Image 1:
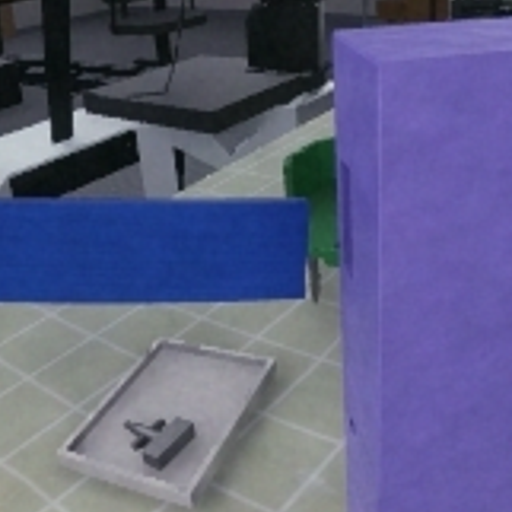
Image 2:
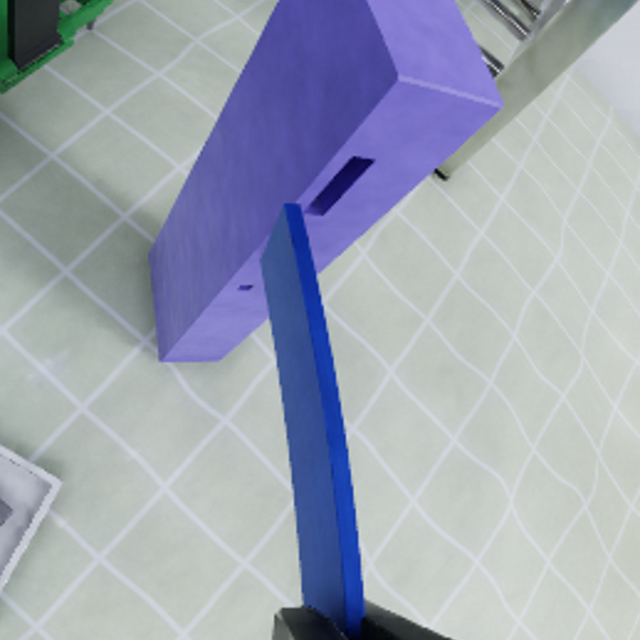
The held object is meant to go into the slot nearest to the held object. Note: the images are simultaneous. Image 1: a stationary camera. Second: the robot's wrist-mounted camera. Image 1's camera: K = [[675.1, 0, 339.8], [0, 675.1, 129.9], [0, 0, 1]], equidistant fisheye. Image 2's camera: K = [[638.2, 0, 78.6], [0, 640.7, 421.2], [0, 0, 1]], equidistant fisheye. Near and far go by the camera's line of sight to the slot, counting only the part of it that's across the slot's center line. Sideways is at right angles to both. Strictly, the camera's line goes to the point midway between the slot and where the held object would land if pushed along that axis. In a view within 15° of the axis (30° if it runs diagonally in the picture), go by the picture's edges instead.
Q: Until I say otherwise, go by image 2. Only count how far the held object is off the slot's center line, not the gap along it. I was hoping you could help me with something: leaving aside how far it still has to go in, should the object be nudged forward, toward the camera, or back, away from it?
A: forward

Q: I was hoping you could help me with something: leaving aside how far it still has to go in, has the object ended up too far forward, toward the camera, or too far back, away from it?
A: back

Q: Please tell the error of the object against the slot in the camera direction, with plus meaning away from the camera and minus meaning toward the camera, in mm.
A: +4.0 mm

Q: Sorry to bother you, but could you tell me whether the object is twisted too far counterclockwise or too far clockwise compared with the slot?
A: Counterclockwise

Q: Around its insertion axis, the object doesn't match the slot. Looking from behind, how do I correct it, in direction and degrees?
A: Clockwise by 8°

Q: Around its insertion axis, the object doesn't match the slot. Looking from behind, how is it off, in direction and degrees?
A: Counter-clockwise by 8°

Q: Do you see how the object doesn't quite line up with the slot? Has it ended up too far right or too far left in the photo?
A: It's ended up too far left.

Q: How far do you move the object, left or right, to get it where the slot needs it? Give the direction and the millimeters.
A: 15.7 mm right

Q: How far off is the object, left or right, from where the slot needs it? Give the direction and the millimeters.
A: 15.7 mm left

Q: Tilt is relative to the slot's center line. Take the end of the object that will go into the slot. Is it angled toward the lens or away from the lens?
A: Away from the lens
